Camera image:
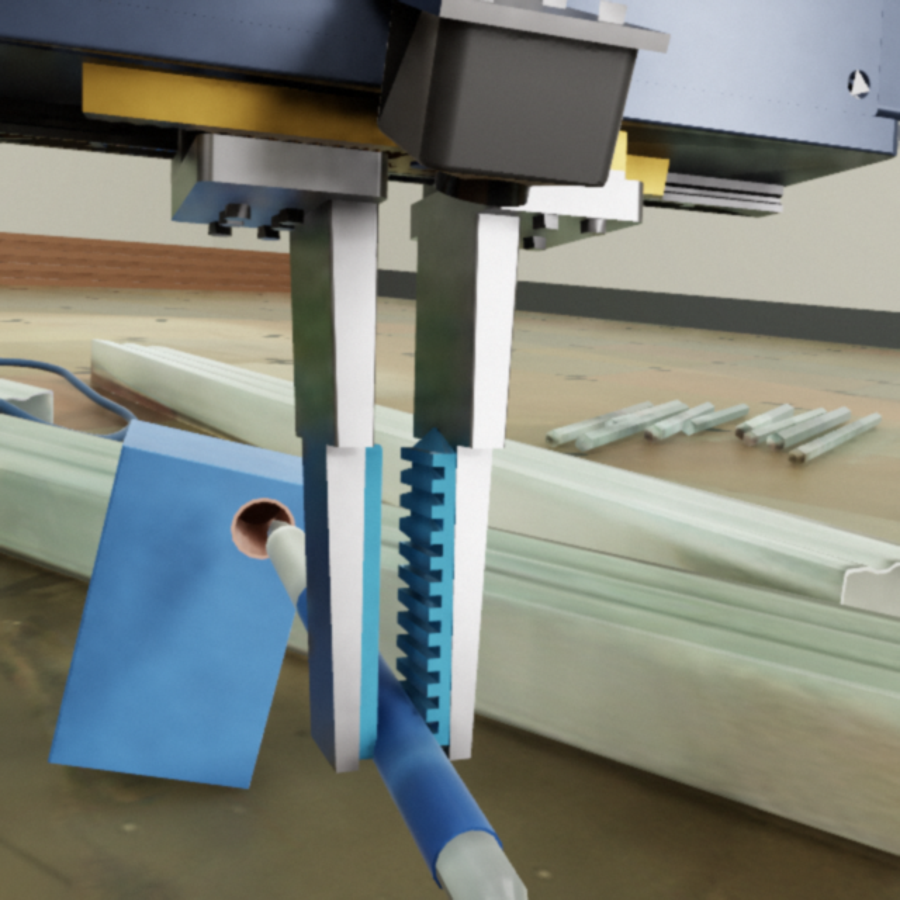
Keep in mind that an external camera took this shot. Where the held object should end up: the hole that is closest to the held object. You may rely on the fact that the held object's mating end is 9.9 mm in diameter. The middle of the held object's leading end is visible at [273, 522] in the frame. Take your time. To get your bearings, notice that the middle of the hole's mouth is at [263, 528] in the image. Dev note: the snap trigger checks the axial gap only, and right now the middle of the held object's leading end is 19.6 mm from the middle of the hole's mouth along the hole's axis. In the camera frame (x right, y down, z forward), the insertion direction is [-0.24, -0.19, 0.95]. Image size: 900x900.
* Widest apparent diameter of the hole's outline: 57 px
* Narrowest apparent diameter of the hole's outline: 53 px
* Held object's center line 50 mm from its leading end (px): [318, 599]
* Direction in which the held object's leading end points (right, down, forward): [-0.34, -0.26, 0.90]
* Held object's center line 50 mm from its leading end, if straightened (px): [291, 585]
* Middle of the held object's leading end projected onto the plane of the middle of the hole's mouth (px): [268, 503]
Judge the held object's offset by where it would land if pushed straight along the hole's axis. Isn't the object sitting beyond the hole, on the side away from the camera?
No
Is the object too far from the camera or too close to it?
Too close to the camera, by 6.5 mm.
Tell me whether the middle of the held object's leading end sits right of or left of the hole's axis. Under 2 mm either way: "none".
Right
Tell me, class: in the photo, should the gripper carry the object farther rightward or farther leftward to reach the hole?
It should carry it farther leftward.
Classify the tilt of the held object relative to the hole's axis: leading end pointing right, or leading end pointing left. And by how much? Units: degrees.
Left, 5.4°
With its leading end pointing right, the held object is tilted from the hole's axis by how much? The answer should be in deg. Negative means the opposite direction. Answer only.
-5.4
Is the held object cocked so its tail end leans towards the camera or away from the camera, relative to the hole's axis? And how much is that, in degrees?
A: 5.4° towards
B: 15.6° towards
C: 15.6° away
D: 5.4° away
D
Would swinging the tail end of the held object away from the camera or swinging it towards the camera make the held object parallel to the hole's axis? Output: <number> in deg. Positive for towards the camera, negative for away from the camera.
+5.4
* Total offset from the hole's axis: 7.2 mm
